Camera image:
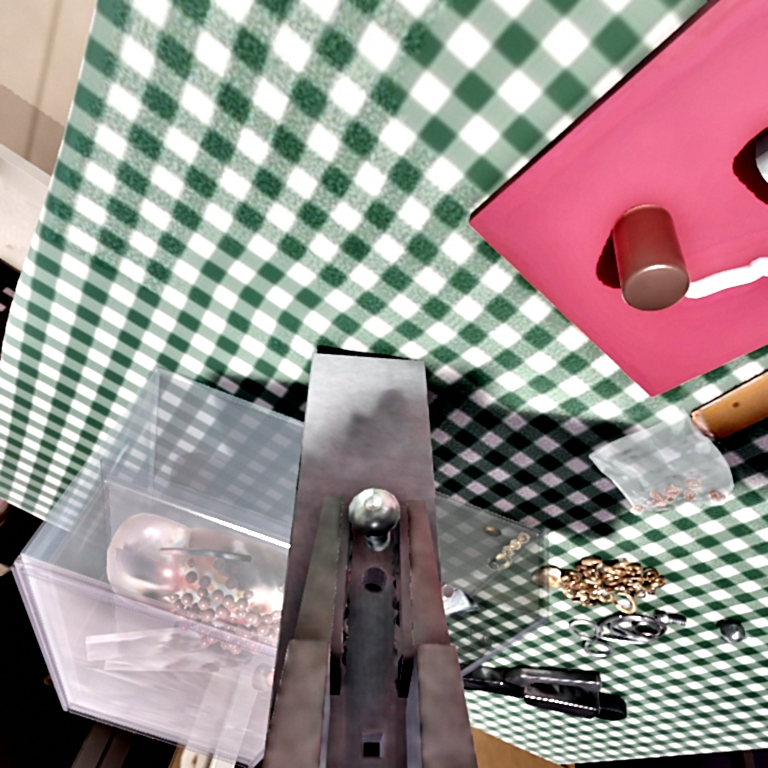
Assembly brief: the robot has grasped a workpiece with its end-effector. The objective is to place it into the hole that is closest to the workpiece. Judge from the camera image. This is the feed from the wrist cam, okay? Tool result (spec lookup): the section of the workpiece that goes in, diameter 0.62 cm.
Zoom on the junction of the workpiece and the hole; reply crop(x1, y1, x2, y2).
crop(290, 480, 430, 620)
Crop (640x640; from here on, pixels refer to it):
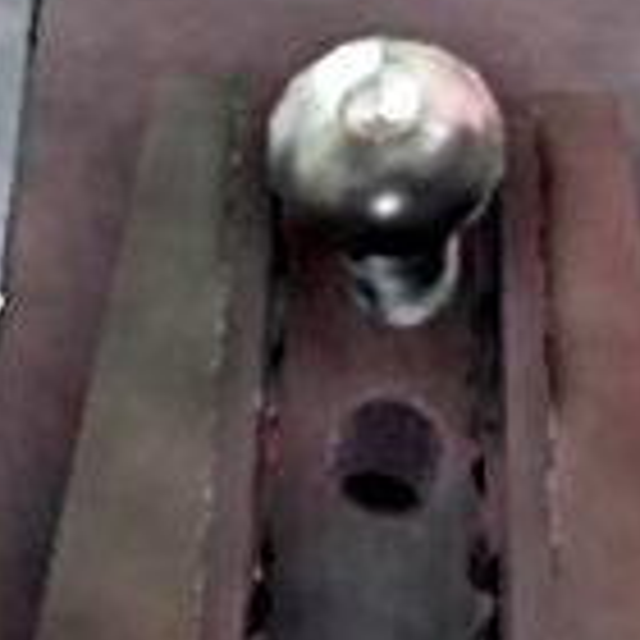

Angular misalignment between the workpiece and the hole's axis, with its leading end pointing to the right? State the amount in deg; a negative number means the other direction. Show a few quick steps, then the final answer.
Leading end at [403, 275]
10 mm back along its center line: [389, 171]
If it were straight, that would be at [422, 178]
The difference has a component of 33.7 px to the left
At about 19.46 px/mm, that's 33.7 / 19.46 = 1.7 mm
Its rear end leans asin(1.7 / 10) = 10° that way, so its leading end points to the right
Answer: 10

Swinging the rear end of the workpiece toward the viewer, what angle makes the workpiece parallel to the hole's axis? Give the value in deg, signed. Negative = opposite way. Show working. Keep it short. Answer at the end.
Leading end at [403, 275]
10 mm back along its center line: [389, 171]
If it were straight, that would be at [422, 178]
The difference has a component of 1.7 px away from the viewer
At about 17.04 px/mm, that's 1.7 / 17.04 = 0.1 mm
Its rear end leans asin(0.1 / 10) = 1° that way, so its leading end points toward the viewer
Answer: 1

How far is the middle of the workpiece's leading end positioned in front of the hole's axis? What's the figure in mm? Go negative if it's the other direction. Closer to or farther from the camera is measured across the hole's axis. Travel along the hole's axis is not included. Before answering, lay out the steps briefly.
Leading end at [403, 275], hole at [386, 455]
Gap along the axis ≈ 14.8 mm
Pushed straight in, it lands at [379, 402]
Its miss has a component of 51.0 px away from the viewer
Scale that way ≈ 16.36 px/mm
Offset = 51.0 / 16.36 = 3.1 mm
Answer: -3.1
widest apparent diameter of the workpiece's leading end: 113 px
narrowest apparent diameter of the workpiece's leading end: 98 px
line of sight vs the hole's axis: 26°
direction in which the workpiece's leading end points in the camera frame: [0.07, 0.72, 0.69]
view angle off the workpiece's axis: 31°
